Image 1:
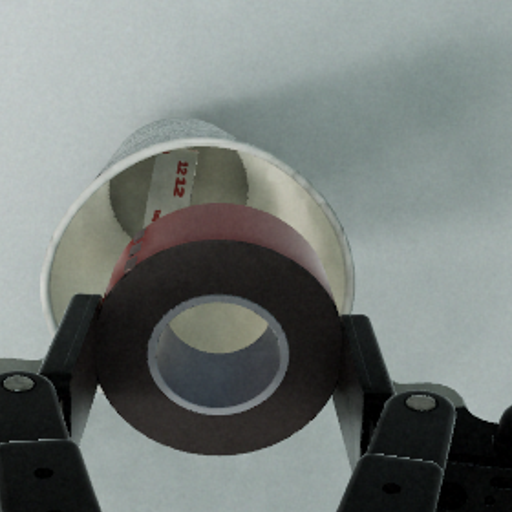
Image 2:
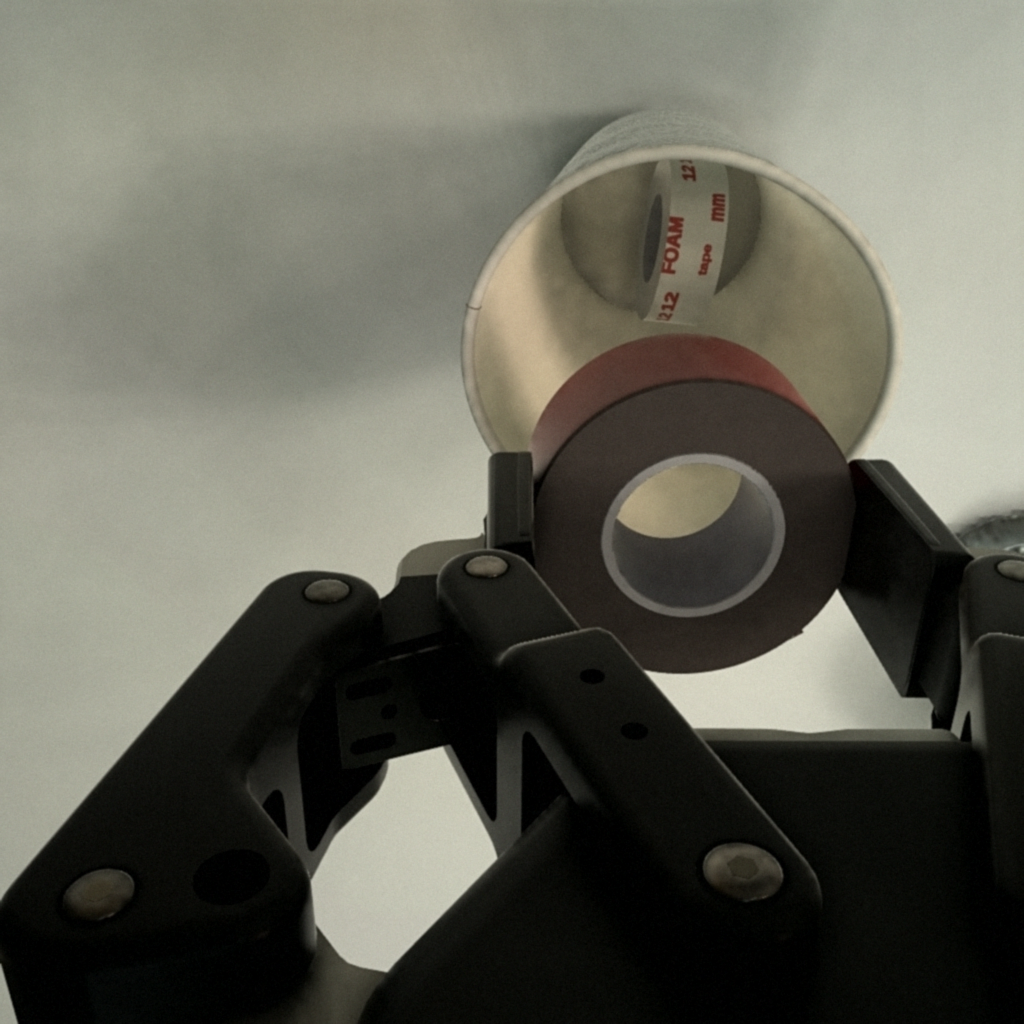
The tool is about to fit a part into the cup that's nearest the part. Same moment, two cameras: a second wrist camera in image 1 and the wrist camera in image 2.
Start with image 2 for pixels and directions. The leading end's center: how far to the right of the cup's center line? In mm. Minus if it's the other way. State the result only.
-2.7
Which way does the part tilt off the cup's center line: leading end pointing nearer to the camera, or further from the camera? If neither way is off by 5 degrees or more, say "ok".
ok
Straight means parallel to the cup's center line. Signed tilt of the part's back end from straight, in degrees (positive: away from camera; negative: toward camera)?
-3°
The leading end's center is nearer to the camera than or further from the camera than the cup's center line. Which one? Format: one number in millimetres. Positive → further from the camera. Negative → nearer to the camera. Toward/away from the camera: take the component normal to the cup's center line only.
+8.1
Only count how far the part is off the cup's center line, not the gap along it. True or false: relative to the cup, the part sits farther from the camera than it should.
True
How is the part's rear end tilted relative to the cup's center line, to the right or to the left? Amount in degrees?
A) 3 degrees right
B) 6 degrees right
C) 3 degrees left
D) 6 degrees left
B
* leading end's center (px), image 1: [218, 305]
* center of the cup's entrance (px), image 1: [200, 292]
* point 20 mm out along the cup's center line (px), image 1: [206, 319]
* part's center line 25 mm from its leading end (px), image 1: [217, 355]
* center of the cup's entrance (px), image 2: [676, 368]
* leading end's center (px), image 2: [671, 475]
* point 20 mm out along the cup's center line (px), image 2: [680, 407]
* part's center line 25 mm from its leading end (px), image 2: [693, 537]
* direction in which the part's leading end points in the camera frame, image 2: [0.00, -0.43, 0.90]
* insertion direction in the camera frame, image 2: [0.10, -0.48, 0.87]
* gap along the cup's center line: 31.9 mm
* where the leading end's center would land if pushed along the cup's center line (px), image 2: [666, 406]
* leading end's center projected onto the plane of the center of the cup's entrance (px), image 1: [206, 264]
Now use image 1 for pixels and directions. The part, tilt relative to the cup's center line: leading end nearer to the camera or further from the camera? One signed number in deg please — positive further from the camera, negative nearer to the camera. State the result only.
-2
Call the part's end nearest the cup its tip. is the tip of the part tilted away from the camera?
no
